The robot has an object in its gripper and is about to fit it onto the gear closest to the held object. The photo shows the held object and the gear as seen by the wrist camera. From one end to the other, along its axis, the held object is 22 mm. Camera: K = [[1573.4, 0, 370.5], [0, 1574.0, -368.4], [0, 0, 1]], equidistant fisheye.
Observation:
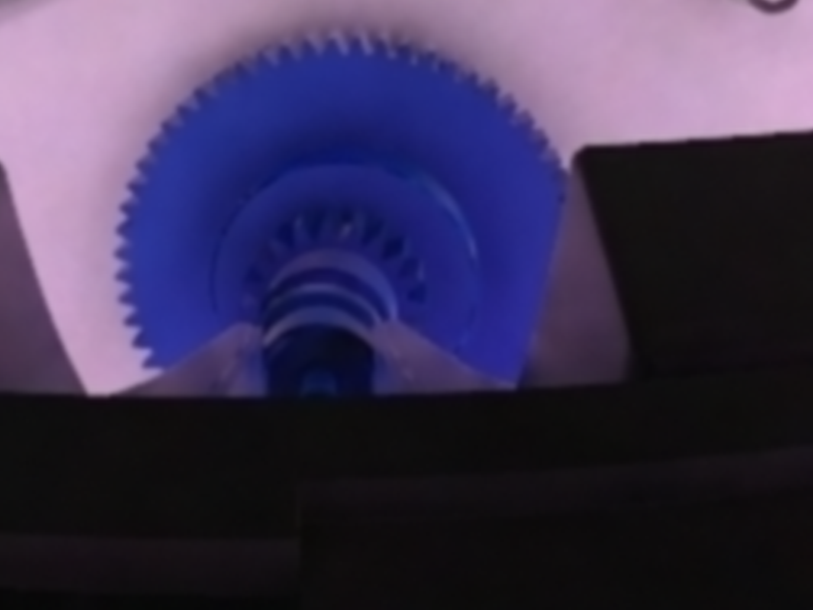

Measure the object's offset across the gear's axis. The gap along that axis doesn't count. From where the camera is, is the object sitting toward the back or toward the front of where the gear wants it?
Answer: back
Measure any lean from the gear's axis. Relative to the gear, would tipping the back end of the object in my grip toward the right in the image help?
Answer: No
